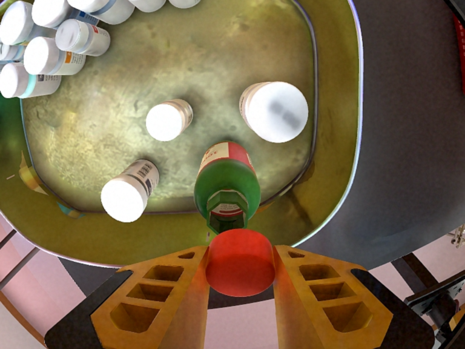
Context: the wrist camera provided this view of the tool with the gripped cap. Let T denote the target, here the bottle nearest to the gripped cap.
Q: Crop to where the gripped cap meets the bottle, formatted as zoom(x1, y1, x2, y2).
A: zoom(160, 160, 280, 280)
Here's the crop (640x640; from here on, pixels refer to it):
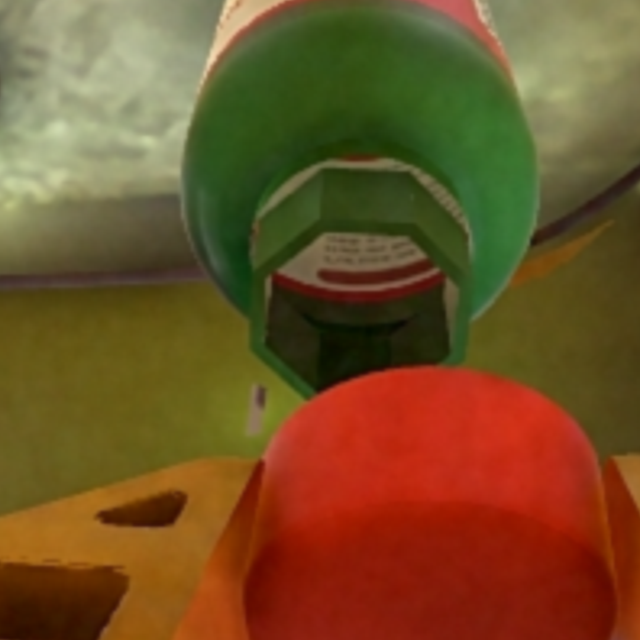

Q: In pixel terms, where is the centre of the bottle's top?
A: (359, 318)

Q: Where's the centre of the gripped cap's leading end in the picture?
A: (429, 492)

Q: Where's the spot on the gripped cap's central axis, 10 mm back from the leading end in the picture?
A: (429, 585)

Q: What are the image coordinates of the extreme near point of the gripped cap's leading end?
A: (424, 362)

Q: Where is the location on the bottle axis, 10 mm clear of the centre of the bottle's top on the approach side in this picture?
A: (360, 379)

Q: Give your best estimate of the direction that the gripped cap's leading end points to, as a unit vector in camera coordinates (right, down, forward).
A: [0.03, -0.44, 0.90]

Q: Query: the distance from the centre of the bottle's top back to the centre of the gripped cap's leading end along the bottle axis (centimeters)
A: 2.2 cm

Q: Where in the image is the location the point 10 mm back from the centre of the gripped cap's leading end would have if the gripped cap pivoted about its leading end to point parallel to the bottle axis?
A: (437, 577)

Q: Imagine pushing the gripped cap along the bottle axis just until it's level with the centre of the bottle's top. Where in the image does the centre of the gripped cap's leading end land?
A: (416, 344)

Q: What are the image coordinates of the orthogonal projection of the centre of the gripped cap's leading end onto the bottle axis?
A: (362, 465)

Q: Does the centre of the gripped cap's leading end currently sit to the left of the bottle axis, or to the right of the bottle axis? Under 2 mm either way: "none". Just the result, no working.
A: right

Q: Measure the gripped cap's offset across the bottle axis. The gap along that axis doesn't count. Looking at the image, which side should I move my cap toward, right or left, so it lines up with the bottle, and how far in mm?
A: Left, 5 mm

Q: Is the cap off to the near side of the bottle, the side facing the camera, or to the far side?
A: far

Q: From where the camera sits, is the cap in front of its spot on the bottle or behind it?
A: behind

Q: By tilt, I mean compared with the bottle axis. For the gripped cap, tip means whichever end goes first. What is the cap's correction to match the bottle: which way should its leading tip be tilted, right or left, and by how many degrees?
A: Left, 3.6 degrees

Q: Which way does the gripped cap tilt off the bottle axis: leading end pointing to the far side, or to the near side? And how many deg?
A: near side, 4.9°

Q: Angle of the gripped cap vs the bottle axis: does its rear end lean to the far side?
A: yes
